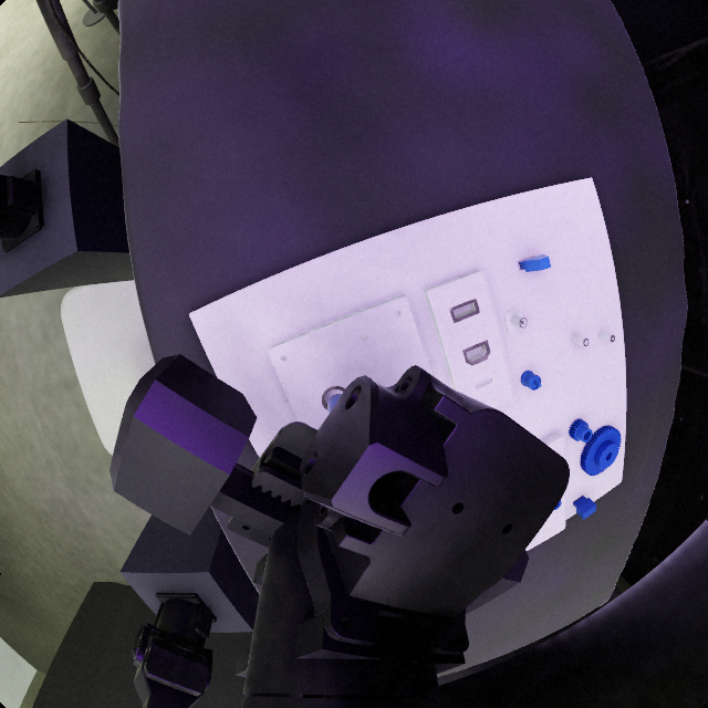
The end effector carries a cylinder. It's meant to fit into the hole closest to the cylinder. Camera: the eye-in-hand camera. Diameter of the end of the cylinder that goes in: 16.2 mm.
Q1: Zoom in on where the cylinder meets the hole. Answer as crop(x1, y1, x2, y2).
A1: crop(280, 340, 400, 460)
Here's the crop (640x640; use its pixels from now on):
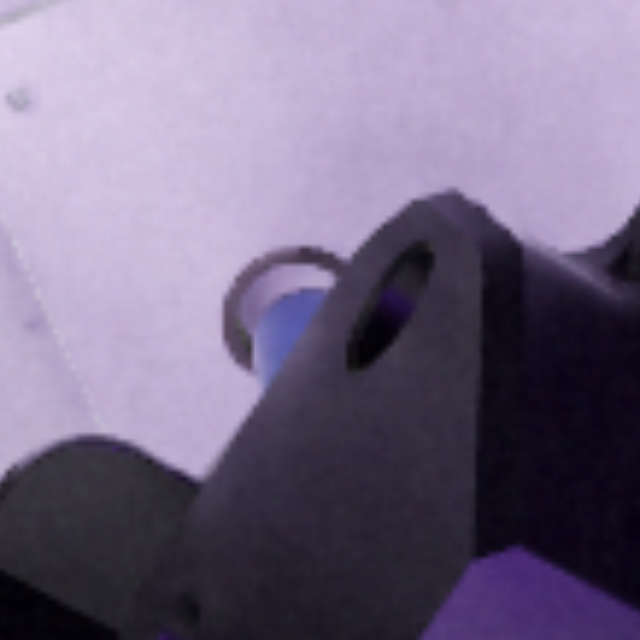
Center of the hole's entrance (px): x=297, y=319
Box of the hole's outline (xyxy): [237, 264, 356, 374]
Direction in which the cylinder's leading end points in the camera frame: [-0.15, -0.19, 0.97]
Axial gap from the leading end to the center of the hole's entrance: 19.7 mm
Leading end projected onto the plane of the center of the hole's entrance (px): x=303, y=292

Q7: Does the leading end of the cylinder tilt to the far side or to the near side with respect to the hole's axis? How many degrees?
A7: Unclear from this view: probably between 2° to the near side and 31° to the far side. I'd look again from closer, or from another side.

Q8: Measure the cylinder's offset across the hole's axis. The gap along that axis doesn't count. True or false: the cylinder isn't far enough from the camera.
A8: True

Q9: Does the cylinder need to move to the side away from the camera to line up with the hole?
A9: Yes

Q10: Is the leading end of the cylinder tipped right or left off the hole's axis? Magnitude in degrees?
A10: Can't tell exactly from this view: probably between 26° left and 8° right. I'd look again from closer, or from another side.
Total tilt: 4°
